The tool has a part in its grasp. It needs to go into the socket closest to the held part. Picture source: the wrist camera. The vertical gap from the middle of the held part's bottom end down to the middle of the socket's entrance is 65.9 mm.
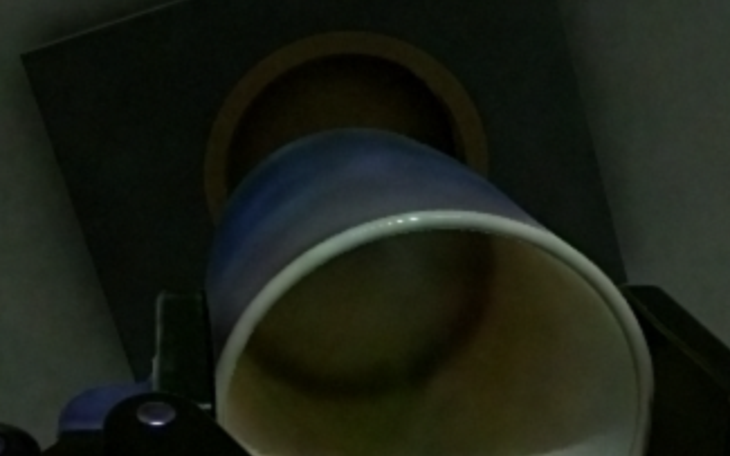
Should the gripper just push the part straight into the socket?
No. Swing the part's rear end 2° left and 4° up in the image, pivoting on its leading end. Move the part 8 mm right and 4 mm up in the image. Then slide it straight in.
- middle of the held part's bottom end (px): (347, 259)
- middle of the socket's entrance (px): (345, 173)
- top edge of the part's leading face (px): (354, 125)
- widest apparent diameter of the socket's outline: 243 px
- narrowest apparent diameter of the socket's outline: 232 px
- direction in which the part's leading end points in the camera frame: [0.00, -0.28, 0.96]
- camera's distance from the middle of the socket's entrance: 27.7 cm
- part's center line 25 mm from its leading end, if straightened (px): (367, 298)
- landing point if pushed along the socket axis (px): (312, 188)
